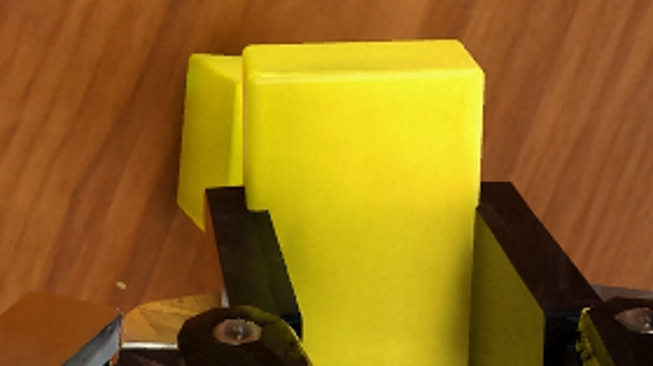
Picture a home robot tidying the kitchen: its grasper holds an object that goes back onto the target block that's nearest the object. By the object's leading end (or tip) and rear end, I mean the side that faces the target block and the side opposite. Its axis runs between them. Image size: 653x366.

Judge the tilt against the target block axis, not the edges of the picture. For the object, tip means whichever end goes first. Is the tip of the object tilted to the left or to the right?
The tip is tilted to the right.
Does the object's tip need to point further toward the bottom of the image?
Yes
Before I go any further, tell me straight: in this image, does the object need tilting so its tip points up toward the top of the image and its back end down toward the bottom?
No
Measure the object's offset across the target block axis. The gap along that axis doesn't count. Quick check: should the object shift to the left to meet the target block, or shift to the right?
It should shift to the right.
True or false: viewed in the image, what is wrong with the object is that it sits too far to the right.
False
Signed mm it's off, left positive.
8.2 mm
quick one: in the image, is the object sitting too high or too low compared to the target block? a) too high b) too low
b
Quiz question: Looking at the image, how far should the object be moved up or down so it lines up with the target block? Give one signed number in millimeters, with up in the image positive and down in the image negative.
+1.8 mm
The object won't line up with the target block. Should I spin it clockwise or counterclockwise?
Spin it 8° clockwise.
